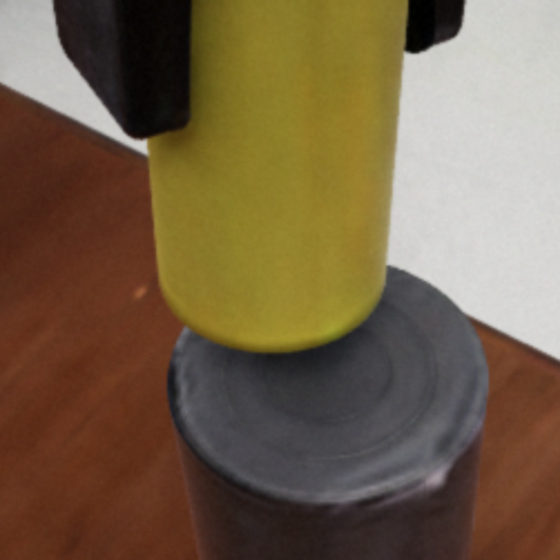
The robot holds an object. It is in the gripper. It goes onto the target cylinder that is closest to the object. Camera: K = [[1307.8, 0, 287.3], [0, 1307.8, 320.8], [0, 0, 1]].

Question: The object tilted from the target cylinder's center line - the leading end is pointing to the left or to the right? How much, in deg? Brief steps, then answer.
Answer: Leading end at (272, 274)
30 mm back along its center line: (271, 81)
If it were straight, that would be at (256, 91)
The difference has a component of 16.0 px to the right
At about 8.77 px/mm, that's 16.0 / 8.77 = 1.8 mm
Its tail end leans asin(1.8 / 30) = 3° that way, so its leading end points to the left
Final answer: 3° left

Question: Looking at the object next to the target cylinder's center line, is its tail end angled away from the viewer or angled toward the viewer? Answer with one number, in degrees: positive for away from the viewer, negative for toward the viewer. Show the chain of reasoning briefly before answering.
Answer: If it were straight, the object would be seen about 44° from end-on
It's seen about 47° from end-on
Its tail end leans 47 - 44 = 3° away from the viewer, so its leading end points toward the viewer
Final answer: 3

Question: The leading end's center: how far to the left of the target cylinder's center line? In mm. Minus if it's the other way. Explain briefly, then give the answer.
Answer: Leading end at (272, 274), target cylinder at (326, 369)
Gap along the axis ≈ 12.1 mm
Pushed straight on, it lands at (277, 335)
Its miss has a component of 46.6 px to the left
Scale that way ≈ 7.37 px/mm
Offset = 46.6 / 7.37 = 6.3 mm
Final answer: 6.3

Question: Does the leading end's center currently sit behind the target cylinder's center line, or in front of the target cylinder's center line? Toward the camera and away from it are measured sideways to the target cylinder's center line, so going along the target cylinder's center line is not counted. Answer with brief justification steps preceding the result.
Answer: Leading end at (272, 274), target cylinder at (326, 369)
Gap along the axis ≈ 12.1 mm
Pushed straight on, it lands at (277, 335)
Its miss has a component of 36.7 px away from the viewer
Scale that way ≈ 5.6 px/mm
Offset = 36.7 / 5.6 = 6.6 mm
Final answer: behind

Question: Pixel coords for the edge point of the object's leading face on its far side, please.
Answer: (268, 202)

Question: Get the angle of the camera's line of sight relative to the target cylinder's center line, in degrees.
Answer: 40

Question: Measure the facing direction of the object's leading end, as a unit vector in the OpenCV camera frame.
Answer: [-0.01, 0.71, 0.70]
